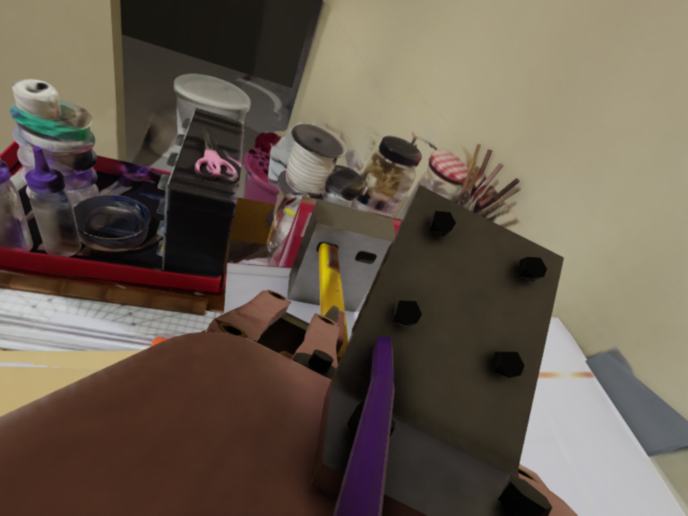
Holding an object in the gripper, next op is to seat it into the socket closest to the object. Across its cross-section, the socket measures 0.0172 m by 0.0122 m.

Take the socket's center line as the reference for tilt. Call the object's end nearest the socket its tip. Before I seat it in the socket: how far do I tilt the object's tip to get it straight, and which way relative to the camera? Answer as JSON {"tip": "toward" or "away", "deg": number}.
{"tip": "toward", "deg": 12}

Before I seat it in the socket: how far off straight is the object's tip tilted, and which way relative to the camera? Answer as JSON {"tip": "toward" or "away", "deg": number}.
{"tip": "away", "deg": 12}

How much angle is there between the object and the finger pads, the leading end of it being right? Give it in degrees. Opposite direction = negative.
-17

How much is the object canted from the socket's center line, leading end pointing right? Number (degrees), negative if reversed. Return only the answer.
-2

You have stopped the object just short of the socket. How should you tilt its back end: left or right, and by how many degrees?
Left, 2°

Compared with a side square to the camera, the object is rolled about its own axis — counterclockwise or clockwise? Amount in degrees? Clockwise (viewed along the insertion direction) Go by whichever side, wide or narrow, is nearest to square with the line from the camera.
clockwise, 25°

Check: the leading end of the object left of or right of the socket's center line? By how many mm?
right, 0.4 mm

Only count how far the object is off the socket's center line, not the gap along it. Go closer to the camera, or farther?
Farther.

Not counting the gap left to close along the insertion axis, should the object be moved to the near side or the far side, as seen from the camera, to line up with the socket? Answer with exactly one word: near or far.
far

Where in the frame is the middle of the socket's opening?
(327, 248)

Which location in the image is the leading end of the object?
(328, 248)

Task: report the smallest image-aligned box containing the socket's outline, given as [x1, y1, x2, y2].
[315, 240, 340, 256]

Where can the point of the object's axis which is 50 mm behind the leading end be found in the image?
(330, 286)

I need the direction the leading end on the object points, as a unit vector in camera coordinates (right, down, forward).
[-0.07, -0.52, 0.85]

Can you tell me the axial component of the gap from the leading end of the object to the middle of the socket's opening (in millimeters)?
9.4 mm

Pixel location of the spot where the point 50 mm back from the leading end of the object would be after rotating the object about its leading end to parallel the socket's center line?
(328, 298)

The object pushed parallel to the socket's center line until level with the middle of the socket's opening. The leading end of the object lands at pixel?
(327, 240)
